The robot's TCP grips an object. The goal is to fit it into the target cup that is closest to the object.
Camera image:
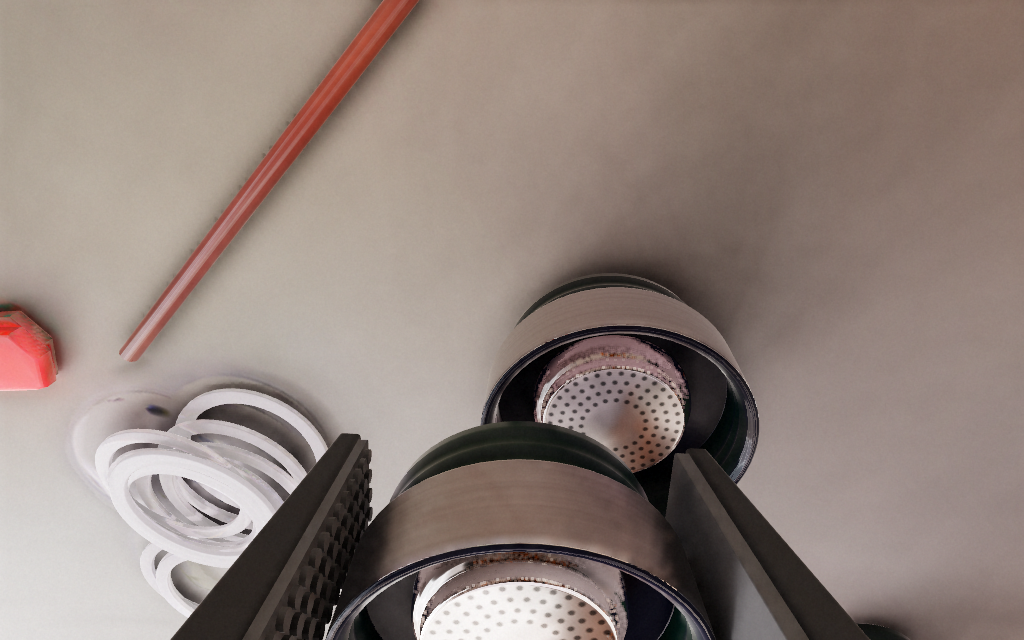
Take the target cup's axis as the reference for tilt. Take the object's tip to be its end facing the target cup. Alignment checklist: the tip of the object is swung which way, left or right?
left

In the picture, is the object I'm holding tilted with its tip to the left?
Yes

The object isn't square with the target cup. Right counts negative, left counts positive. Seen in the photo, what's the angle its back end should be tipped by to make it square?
4°

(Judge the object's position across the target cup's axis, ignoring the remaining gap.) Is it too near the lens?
No

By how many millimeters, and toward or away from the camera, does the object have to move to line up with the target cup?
9.4 mm toward the camera.

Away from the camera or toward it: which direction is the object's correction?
Toward the camera.

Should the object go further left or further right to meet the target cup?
right

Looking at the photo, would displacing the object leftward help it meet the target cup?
No

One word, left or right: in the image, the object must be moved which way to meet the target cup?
right

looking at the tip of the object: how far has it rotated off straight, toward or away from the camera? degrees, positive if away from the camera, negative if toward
+5°
